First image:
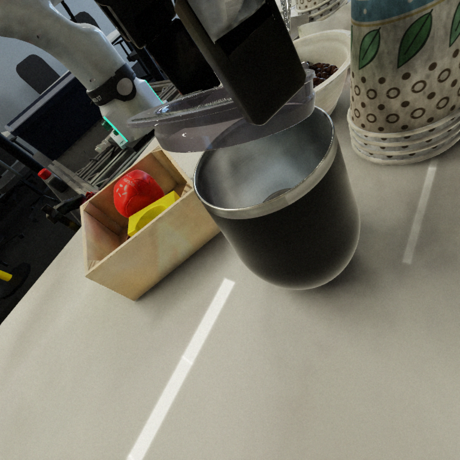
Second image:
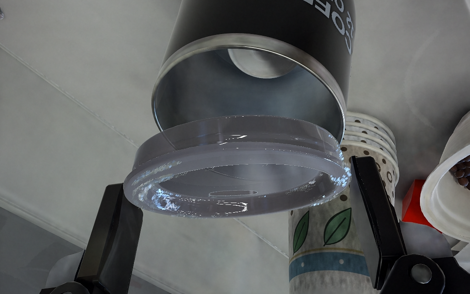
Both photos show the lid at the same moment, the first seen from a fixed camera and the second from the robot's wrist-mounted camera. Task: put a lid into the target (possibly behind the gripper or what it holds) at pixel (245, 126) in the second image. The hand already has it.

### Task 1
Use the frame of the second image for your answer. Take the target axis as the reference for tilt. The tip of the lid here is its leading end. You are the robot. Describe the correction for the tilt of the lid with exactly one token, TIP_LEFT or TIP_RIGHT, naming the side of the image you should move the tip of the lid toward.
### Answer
TIP_RIGHT
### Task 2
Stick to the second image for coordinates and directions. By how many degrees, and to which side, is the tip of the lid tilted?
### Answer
15° to the left
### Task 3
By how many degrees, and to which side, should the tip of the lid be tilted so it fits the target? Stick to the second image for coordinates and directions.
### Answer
15° to the right
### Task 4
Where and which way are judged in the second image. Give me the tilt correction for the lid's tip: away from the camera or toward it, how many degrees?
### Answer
Away from the camera, 16°
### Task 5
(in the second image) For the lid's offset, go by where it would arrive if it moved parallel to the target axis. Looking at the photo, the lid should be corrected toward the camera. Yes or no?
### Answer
No
